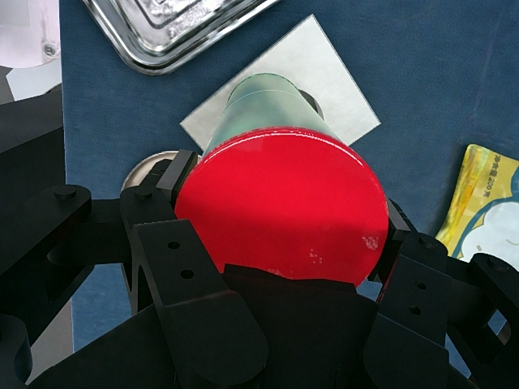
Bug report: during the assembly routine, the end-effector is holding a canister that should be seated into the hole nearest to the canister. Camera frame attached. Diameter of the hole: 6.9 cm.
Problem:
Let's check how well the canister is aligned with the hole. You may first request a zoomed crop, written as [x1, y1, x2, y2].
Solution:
[70, 0, 370, 300]
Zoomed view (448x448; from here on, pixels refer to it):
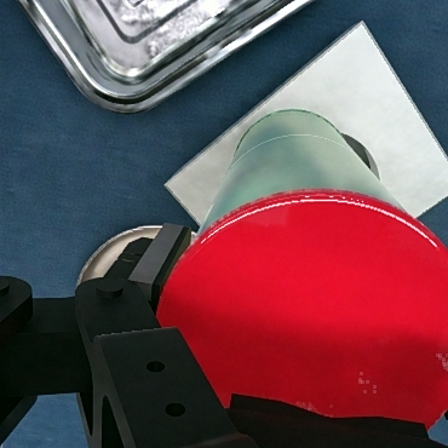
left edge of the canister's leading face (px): (232, 171)
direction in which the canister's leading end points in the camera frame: [-0.01, -0.41, 0.91]
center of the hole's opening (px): (323, 189)
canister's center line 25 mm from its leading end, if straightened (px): (293, 180)
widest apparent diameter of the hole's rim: 115 px
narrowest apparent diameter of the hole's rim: 110 px
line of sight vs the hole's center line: 14 degrees
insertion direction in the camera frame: [-0.01, -0.41, 0.91]
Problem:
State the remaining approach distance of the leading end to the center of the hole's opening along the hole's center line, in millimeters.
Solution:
Unclear from nearly end-on: probably 0 to 25 mm. A look from the side would settle it.
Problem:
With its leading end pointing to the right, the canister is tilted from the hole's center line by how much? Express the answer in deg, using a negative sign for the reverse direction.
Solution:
0
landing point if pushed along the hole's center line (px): (291, 166)
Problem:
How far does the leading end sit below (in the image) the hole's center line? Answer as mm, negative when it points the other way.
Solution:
-14
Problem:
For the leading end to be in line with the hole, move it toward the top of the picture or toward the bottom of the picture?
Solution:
down
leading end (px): (292, 171)
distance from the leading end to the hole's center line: 24 mm
